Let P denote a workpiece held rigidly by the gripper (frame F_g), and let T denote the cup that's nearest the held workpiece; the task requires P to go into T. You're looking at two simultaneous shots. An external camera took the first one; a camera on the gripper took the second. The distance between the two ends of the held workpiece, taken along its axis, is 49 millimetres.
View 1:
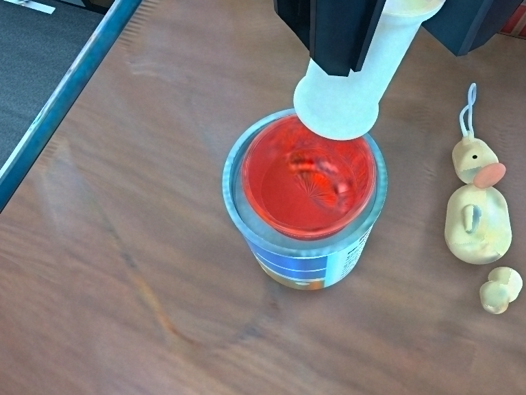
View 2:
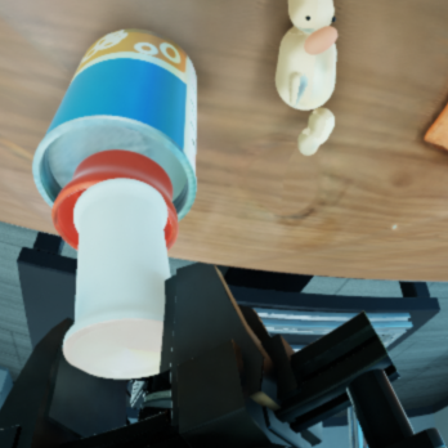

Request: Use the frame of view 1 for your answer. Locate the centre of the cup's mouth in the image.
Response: (307, 169)
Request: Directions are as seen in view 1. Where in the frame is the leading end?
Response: (335, 105)
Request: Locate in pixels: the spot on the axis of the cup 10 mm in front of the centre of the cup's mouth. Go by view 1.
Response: (306, 155)
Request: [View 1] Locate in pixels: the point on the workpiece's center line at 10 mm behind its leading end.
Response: (343, 85)
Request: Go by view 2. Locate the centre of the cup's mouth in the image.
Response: (113, 228)
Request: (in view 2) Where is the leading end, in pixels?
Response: (120, 214)
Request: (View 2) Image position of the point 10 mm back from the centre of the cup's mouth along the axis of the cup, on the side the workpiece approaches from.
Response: (108, 250)
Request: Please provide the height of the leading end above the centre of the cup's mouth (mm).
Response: 10 mm
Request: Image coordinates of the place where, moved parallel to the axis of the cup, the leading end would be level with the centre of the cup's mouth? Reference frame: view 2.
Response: (125, 191)
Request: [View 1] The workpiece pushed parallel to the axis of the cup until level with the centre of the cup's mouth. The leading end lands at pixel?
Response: (333, 121)
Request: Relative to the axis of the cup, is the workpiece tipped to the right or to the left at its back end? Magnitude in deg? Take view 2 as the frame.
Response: Right, 9.6 deg
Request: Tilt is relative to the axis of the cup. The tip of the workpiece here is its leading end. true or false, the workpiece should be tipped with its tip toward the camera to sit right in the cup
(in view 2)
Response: true
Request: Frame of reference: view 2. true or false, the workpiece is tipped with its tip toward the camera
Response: false
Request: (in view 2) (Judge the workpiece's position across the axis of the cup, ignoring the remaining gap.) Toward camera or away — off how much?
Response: 21 mm toward the camera.
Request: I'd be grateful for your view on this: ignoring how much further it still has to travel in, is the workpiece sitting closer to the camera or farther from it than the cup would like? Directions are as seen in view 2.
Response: closer
